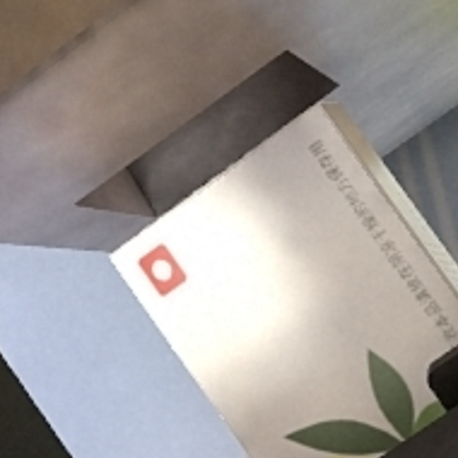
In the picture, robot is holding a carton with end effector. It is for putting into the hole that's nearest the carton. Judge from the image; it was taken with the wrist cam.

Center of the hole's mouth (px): (214, 141)
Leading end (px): (230, 173)
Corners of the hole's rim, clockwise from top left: (72, 205), (286, 49), (340, 85), (155, 218)
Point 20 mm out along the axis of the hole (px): (284, 255)
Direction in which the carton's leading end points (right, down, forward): [-0.58, -0.81, 0.06]
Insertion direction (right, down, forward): [-0.52, -0.81, 0.28]
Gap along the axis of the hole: 5.4 mm
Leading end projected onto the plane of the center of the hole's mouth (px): (212, 142)
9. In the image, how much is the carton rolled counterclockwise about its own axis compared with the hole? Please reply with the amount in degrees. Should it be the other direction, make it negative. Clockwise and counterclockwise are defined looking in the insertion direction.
-3
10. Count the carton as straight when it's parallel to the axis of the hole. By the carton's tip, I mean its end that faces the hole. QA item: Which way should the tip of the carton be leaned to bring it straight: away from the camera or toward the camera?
The tip should be leaned 13° away from the camera.
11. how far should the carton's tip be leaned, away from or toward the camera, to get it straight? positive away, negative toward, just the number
+13°
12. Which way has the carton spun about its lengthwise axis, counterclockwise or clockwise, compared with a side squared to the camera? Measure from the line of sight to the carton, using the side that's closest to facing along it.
Counterclockwise
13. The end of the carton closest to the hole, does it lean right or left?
It leans left.
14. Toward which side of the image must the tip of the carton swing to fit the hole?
Right
